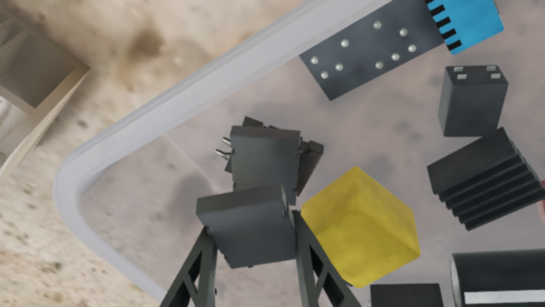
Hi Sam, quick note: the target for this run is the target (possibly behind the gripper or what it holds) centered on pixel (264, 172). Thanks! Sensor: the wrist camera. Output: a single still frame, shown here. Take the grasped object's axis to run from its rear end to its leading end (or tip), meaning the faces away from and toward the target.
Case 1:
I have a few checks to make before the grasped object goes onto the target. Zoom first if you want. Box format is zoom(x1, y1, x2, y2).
zoom(130, 20, 400, 290)
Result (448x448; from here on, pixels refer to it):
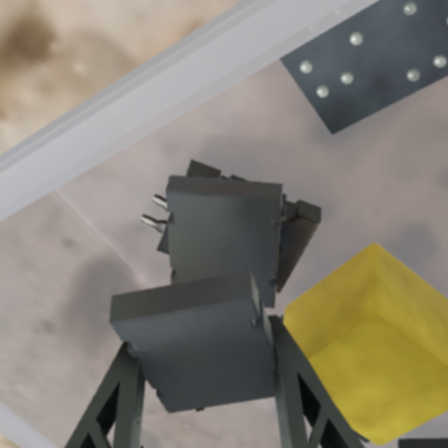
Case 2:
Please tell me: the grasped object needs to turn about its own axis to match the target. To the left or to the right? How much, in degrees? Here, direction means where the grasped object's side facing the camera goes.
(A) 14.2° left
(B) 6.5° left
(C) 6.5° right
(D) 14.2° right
D
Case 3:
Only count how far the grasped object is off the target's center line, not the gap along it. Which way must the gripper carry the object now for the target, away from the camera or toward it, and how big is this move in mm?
Away from the camera, 5.5 mm.
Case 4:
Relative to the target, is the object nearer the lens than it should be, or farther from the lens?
Nearer
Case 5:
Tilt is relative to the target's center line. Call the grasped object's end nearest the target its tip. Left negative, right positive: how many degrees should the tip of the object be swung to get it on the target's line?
10.2°
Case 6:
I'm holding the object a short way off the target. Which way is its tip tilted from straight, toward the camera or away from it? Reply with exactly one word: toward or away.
toward
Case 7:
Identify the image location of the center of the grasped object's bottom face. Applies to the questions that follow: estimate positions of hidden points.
(205, 333)
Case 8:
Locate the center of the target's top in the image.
(222, 253)
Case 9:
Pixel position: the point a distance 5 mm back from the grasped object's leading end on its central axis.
(205, 362)
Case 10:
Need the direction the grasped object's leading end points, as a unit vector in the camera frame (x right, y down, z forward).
[-0.04, -0.73, 0.68]
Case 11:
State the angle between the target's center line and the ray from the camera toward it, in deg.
41.2°
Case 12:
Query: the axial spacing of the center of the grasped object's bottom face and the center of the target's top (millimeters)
24.5 mm
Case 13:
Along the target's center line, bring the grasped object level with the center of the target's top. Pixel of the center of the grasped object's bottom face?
(226, 229)
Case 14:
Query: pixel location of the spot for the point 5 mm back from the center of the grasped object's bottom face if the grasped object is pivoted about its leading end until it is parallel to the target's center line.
(200, 359)
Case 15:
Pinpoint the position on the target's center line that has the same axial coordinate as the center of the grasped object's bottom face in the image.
(201, 357)
